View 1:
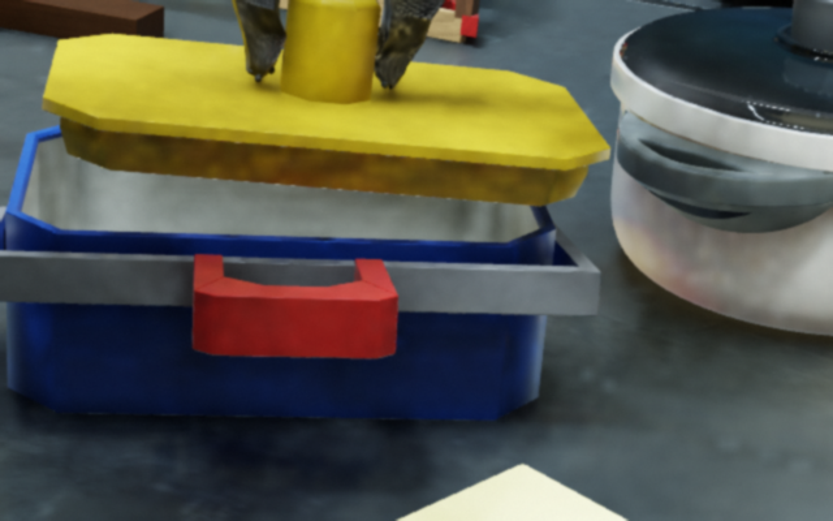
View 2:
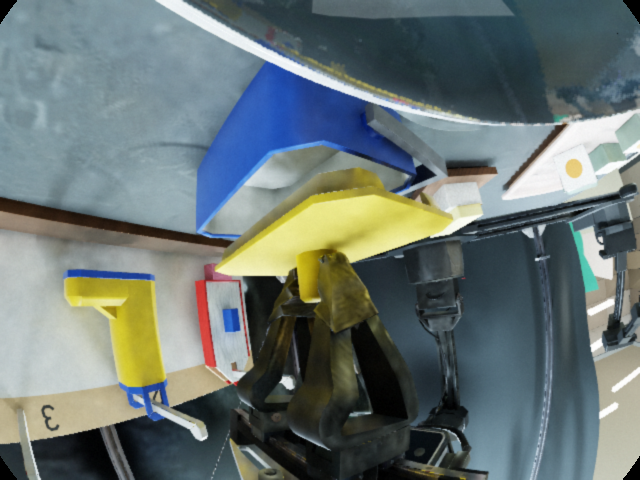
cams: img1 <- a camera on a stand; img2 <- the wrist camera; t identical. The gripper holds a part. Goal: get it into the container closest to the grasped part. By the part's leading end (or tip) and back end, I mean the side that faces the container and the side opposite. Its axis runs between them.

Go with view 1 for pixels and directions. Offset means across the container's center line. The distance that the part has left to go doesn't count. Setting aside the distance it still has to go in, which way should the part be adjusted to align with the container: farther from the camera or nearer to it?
Farther
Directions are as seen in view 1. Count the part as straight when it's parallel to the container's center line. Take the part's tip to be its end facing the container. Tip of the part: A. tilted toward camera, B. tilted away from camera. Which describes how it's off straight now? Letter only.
A
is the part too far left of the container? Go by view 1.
no
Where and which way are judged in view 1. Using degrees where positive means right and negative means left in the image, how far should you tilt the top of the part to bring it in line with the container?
-3°
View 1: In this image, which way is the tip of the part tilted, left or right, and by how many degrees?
Left, 3 degrees
